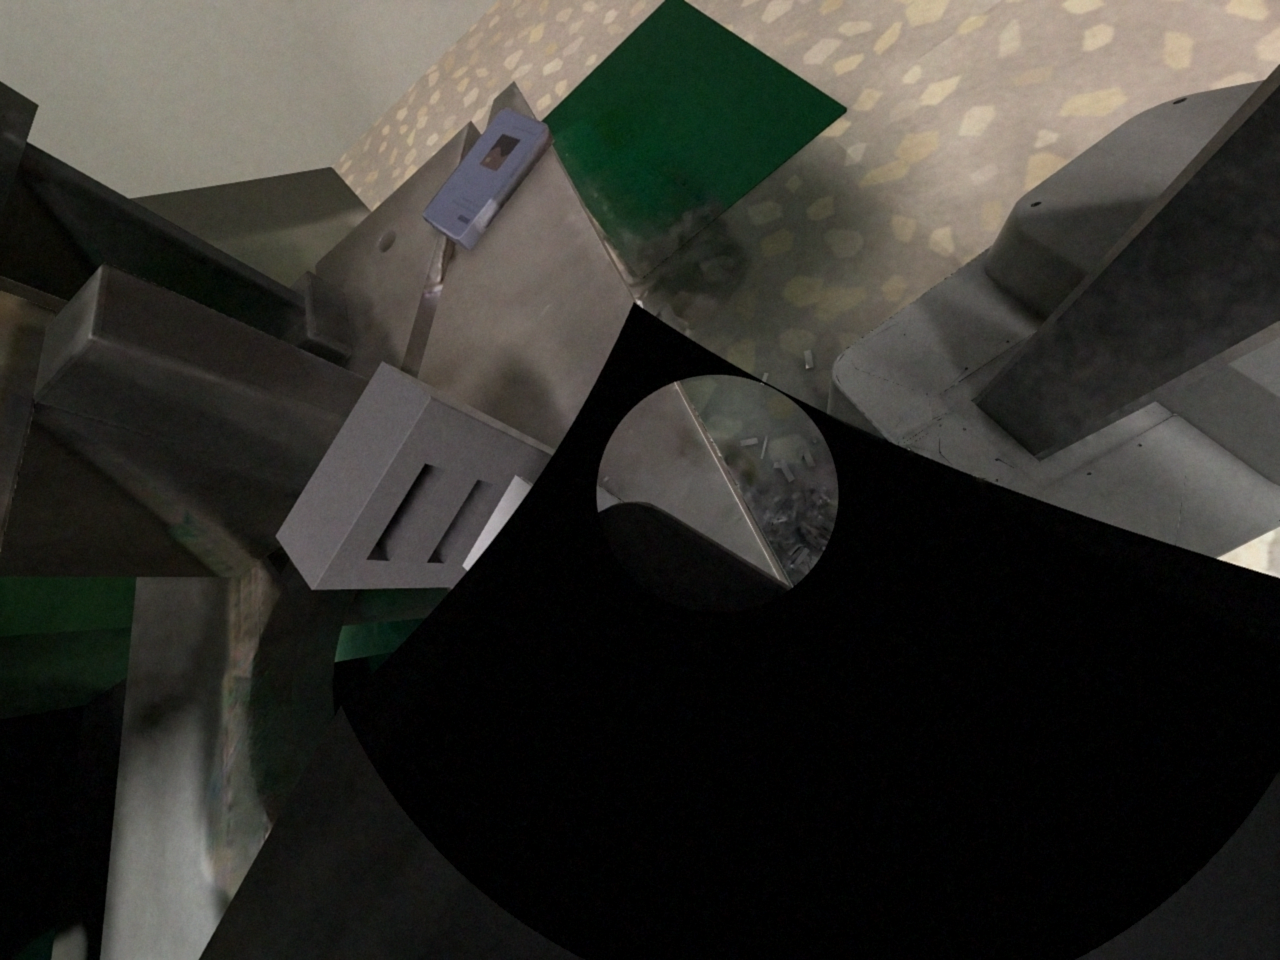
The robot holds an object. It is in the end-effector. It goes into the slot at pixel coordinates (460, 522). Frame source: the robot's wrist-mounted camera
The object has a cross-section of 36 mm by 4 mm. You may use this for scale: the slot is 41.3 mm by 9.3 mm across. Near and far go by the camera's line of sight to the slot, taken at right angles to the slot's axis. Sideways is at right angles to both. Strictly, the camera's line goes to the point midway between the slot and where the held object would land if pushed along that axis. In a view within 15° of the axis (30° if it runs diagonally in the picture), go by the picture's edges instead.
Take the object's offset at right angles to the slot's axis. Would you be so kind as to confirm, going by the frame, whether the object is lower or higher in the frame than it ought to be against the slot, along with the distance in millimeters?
Higher, 8.1 mm
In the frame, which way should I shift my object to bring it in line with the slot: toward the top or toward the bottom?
bottom
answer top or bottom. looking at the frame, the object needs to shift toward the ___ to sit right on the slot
bottom
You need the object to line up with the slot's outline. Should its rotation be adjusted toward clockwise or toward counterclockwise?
It should be adjusted toward clockwise.
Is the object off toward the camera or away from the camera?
toward the camera
